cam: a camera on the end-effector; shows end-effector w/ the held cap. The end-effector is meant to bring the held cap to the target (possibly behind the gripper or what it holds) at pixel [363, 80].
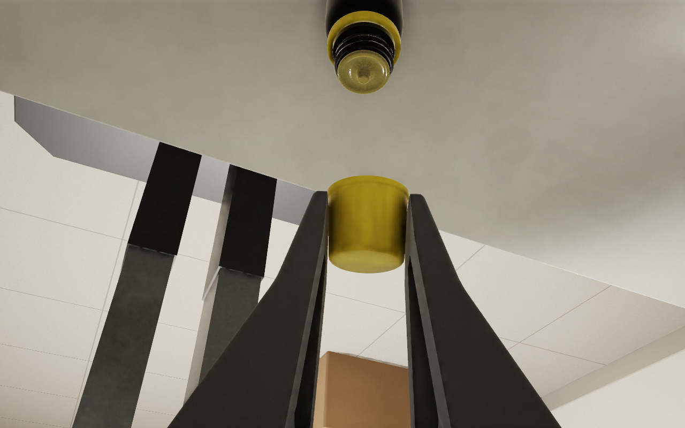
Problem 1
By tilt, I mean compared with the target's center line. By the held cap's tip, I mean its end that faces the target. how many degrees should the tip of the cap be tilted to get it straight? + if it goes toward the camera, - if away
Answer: -14°

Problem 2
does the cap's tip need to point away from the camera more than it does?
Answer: yes

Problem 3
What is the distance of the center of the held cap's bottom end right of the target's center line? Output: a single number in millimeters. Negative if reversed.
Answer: 1.5

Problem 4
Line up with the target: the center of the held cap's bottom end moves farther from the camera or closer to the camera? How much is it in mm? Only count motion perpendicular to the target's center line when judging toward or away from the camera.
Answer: 8.2 mm closer
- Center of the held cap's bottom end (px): x=368, y=194
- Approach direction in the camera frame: [0.03, -0.78, 0.62]
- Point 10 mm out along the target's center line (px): x=363, y=102
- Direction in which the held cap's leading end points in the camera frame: [0.04, -0.91, 0.41]
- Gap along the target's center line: 37.0 mm
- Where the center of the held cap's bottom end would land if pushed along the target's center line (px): x=368, y=101
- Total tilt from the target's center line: 14°
